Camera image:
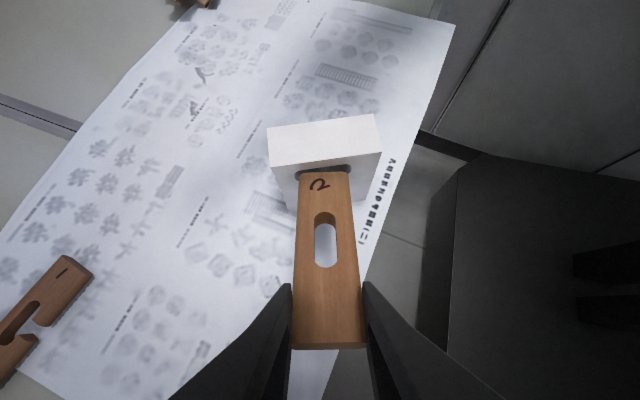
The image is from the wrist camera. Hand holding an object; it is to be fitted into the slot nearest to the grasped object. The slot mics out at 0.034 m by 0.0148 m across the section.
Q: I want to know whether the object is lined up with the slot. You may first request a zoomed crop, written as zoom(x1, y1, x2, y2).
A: zoom(180, 140, 420, 380)
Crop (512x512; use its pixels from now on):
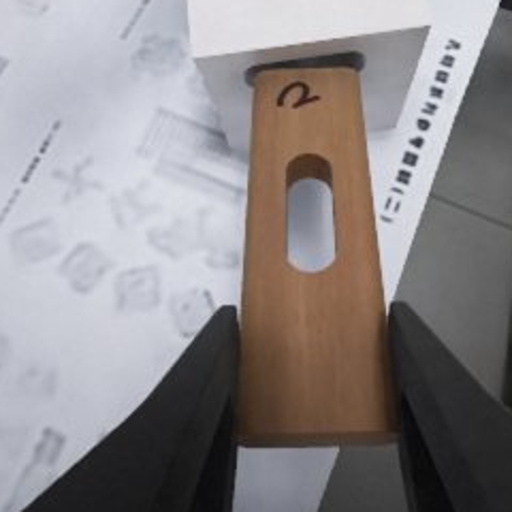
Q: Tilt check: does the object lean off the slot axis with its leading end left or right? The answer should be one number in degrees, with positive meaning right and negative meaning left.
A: +5.2
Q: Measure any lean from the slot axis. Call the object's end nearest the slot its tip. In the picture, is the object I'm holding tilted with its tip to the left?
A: No
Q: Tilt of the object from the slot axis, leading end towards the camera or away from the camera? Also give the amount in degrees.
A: 20.9 degrees away
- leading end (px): (306,81)
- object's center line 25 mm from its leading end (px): (308,152)
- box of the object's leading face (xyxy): [253, 67, 359, 95]
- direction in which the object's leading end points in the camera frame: [-0.01, -0.75, 0.67]
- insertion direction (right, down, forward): [-0.14, -0.92, 0.36]
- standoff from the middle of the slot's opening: 3.5 mm
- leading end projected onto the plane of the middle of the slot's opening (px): (304,70)
